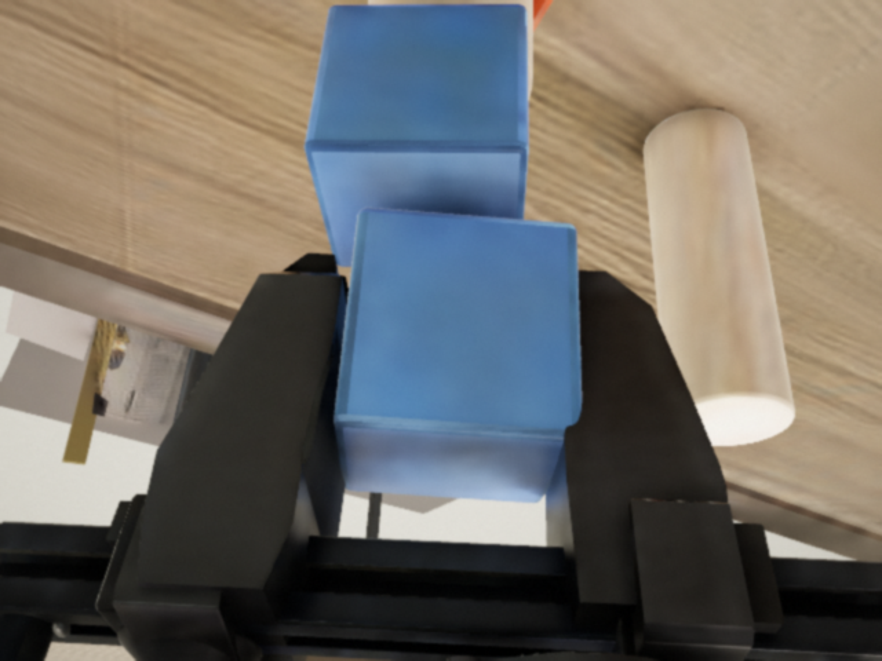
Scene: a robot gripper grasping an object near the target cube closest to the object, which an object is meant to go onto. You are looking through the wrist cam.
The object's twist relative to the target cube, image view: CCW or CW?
CW
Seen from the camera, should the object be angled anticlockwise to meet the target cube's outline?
Yes
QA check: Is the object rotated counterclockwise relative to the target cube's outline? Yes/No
No
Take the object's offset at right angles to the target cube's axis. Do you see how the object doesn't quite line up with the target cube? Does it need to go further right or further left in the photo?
It needs to go further left.
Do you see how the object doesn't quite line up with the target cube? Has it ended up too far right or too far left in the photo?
It's ended up too far right.
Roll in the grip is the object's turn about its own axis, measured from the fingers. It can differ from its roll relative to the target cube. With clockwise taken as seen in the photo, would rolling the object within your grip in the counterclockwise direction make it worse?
No
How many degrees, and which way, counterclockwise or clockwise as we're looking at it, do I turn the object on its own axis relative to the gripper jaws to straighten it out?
5 degrees counterclockwise
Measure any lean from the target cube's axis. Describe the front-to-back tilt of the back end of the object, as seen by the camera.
Leaning away from the camera
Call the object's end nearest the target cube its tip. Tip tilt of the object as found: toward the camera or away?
As found, the tip is tilted 4° toward the camera.
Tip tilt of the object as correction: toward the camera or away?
As correction, the tip should be tilted 4° away from the camera.
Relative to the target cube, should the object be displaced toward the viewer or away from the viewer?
Toward the viewer
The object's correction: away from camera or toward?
Toward the camera.
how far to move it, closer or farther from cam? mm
closer, 5.3 mm
